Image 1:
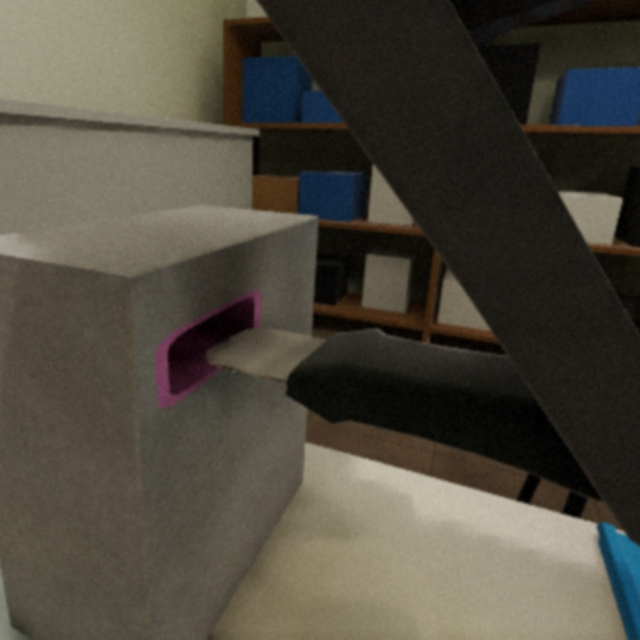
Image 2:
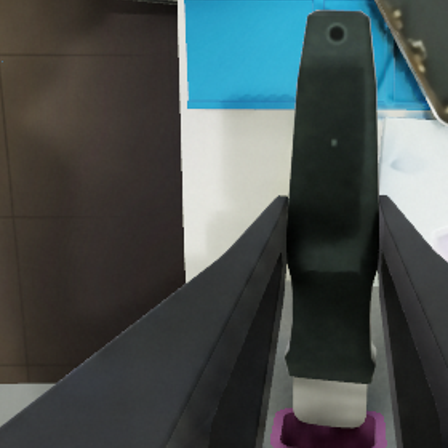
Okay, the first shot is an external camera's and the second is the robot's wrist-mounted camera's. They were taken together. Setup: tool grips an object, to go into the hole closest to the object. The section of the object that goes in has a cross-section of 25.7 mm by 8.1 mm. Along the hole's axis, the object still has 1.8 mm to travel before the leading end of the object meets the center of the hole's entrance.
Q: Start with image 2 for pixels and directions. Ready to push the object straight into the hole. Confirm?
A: No. Twist the object 5° counterclockwise, as seen from its back end. Then push it straight in.
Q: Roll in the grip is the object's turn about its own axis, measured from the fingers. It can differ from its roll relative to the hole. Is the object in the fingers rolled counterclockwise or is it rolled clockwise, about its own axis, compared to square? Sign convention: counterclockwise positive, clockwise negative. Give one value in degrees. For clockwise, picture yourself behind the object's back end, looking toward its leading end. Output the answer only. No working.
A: -7
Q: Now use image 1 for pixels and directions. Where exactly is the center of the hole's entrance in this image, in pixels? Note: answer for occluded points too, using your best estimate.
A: [217, 340]
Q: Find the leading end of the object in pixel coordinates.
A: [226, 340]
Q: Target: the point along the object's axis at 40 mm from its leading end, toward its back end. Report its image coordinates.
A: [474, 396]
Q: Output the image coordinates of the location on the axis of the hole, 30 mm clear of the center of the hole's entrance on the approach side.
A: [390, 378]
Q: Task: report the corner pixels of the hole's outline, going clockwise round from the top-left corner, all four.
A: [167, 340], [254, 293], [253, 340], [169, 402]
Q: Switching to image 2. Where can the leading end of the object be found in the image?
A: [328, 425]
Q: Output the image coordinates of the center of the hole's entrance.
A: [329, 429]
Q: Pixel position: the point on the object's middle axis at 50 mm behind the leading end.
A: [333, 264]
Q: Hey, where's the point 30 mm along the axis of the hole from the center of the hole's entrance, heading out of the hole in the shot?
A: [332, 336]
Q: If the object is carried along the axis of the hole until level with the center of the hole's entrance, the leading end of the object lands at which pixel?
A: [328, 430]
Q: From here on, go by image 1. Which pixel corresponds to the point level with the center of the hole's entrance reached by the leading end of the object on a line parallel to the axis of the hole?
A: [217, 338]
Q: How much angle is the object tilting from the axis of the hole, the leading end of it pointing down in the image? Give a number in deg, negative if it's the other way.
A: 0
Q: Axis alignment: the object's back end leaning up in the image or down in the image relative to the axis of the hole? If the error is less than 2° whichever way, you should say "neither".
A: neither
